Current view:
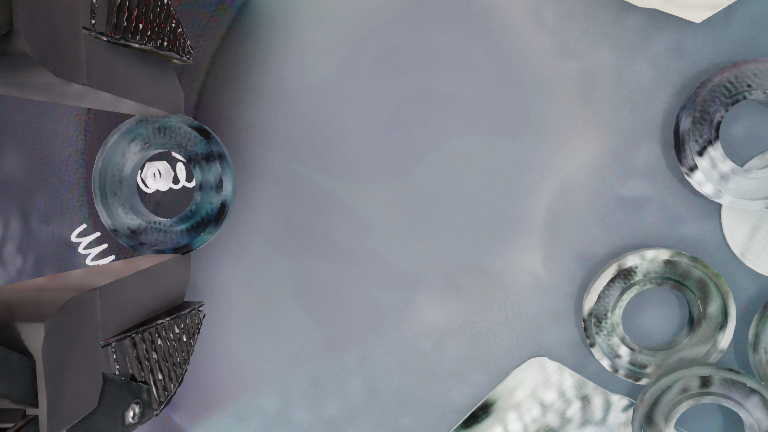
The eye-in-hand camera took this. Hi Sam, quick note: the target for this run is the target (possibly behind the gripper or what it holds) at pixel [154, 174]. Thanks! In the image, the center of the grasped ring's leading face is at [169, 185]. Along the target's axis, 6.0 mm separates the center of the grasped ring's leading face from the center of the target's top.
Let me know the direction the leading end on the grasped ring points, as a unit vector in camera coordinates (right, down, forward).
[0.10, -0.05, 0.99]
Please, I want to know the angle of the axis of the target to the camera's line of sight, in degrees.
29°
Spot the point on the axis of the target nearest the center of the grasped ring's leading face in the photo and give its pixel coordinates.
[144, 174]
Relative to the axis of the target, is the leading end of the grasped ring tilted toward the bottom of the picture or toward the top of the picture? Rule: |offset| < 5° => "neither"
neither
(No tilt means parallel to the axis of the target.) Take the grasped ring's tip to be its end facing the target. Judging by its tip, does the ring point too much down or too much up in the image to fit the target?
down
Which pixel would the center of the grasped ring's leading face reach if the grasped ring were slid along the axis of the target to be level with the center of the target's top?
[177, 184]
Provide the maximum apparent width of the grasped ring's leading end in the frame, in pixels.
141 px
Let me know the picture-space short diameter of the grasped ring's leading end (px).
133 px
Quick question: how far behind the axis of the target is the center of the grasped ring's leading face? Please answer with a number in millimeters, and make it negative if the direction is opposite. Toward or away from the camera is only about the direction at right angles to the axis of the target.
-8.4
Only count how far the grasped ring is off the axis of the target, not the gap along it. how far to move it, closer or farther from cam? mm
farther, 8.4 mm
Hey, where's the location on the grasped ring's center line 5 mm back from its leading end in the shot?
[161, 184]
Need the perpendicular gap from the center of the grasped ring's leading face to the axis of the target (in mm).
9.2 mm
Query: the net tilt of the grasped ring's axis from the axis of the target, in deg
2°
